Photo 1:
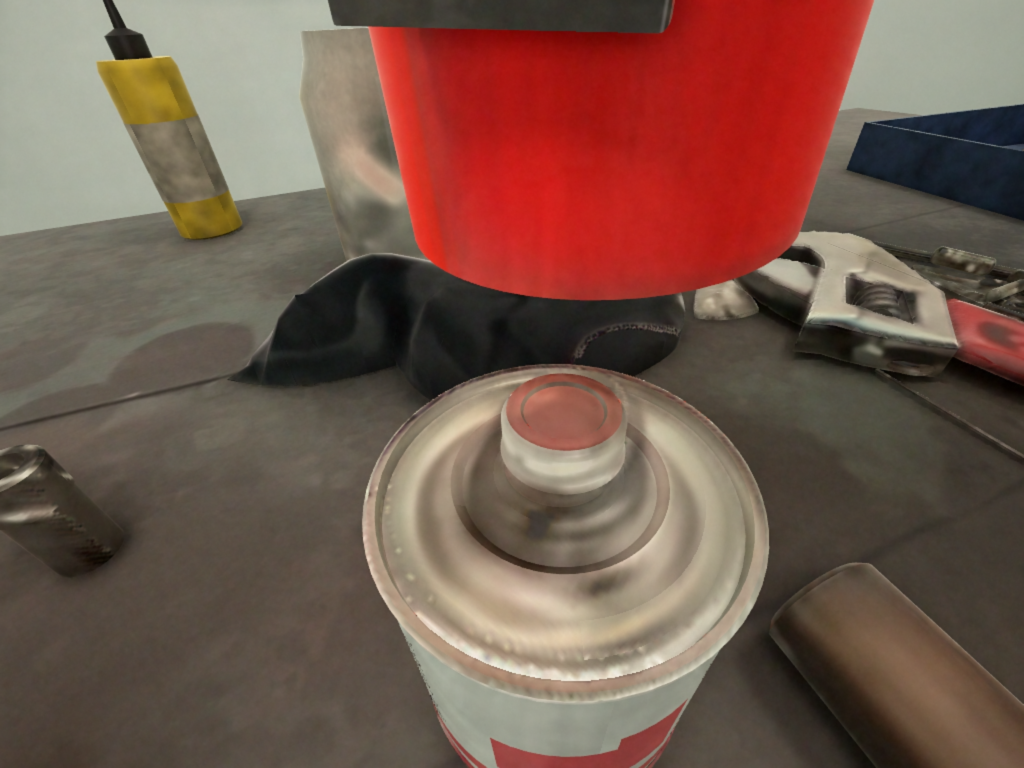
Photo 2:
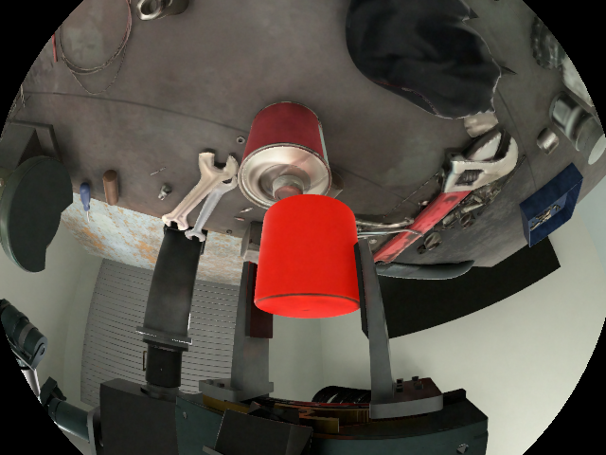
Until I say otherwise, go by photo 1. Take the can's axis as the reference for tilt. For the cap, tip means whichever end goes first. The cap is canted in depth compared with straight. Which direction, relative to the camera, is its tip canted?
Away from the camera

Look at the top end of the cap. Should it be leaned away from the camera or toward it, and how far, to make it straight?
Away from the camera, 2 degrees

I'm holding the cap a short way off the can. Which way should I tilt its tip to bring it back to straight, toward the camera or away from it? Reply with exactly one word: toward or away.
toward

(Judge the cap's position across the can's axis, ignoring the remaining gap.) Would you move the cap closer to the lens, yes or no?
Yes

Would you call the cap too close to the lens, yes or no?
No

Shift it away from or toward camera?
Toward

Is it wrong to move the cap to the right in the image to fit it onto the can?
Yes

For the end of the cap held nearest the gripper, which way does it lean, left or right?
left
